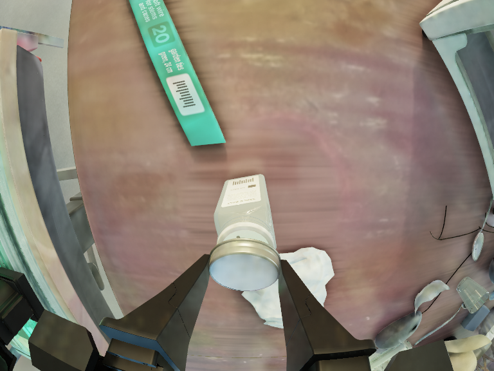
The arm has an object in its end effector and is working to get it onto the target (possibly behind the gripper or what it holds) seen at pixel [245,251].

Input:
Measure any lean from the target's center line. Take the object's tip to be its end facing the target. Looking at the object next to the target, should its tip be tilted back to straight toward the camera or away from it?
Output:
Its tip should be tilted back away from the camera.
